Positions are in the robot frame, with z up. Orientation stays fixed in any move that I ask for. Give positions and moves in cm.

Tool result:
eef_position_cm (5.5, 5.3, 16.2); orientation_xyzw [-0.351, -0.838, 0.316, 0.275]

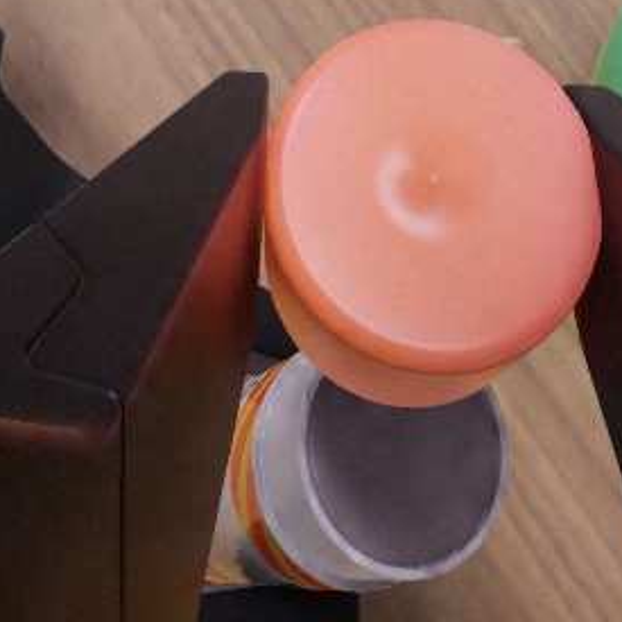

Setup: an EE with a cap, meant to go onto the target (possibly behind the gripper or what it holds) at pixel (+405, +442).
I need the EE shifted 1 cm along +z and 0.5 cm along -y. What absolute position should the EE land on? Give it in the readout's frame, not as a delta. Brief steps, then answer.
Now at (5.5, 5.3, 16.2)
Move by (0.0, -0.5, 1.0)
x: 5.5 + 0.0 = 5.5
y: 5.3 - 0.5 = 4.8
z: 16.2 + 1.0 = 17.2
So: (5.5, 4.8, 17.2)

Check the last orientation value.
[-0.351, -0.838, 0.316, 0.275]
